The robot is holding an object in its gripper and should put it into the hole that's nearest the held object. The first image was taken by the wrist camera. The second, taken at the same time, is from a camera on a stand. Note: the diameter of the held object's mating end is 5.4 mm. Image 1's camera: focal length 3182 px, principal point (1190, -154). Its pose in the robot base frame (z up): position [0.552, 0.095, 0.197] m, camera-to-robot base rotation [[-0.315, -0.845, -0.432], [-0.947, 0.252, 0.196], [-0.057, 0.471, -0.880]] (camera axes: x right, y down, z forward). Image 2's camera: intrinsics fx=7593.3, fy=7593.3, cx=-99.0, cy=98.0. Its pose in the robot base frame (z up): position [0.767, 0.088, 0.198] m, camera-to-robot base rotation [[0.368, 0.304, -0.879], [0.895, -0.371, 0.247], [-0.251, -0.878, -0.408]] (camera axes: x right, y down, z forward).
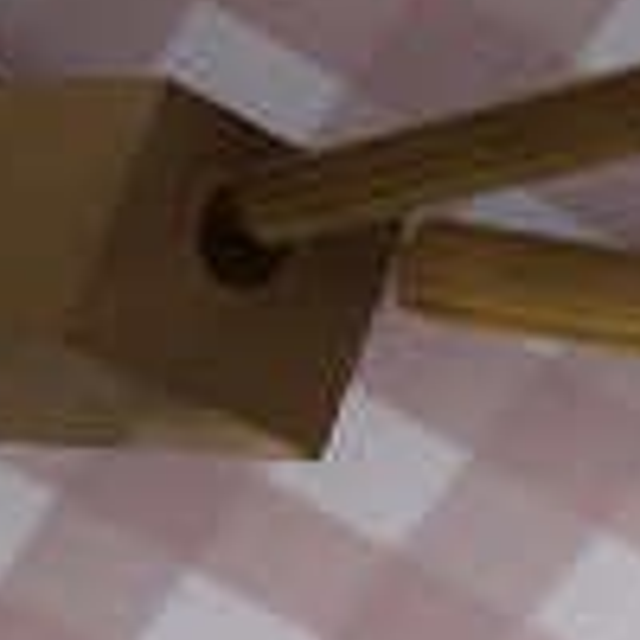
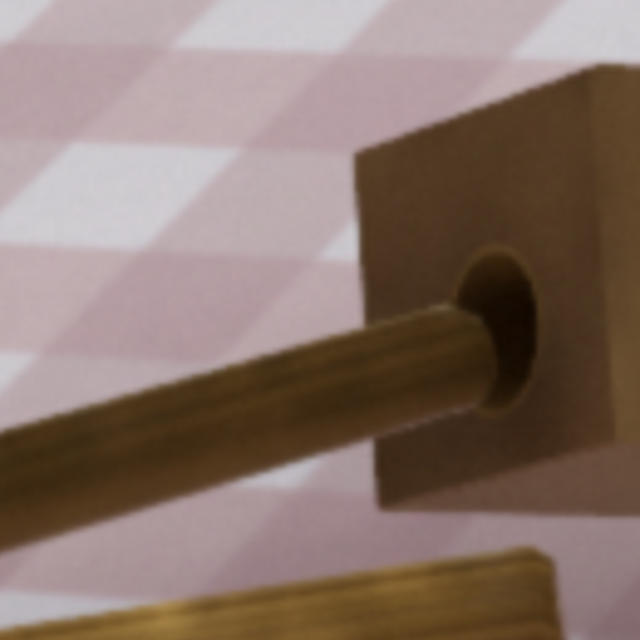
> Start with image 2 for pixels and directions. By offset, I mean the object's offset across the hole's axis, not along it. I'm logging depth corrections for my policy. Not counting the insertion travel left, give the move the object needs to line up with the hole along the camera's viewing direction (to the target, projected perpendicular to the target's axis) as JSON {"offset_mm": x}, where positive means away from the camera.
{"offset_mm": 2}
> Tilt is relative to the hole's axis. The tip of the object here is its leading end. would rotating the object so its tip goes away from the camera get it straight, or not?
yes
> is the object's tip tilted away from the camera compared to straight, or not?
no
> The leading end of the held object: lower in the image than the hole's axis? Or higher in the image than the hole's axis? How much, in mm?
1 mm lower
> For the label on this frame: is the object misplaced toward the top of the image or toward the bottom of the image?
Bottom
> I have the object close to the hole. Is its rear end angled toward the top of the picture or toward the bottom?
Bottom
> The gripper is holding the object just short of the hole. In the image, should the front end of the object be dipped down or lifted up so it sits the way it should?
down
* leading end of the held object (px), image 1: (255, 208)
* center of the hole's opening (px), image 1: (247, 235)
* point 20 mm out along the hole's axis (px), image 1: (447, 233)
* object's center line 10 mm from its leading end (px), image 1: (380, 176)
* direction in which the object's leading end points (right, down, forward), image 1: [-0.89, 0.24, 0.38]
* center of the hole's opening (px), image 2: (494, 330)
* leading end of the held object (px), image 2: (477, 350)
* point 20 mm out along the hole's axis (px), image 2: (133, 317)
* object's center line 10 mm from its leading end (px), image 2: (294, 404)
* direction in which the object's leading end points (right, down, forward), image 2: [0.89, -0.24, 0.39]
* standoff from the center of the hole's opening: 2 mm
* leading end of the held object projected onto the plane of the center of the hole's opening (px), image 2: (512, 351)
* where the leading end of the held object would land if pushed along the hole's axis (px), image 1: (237, 208)
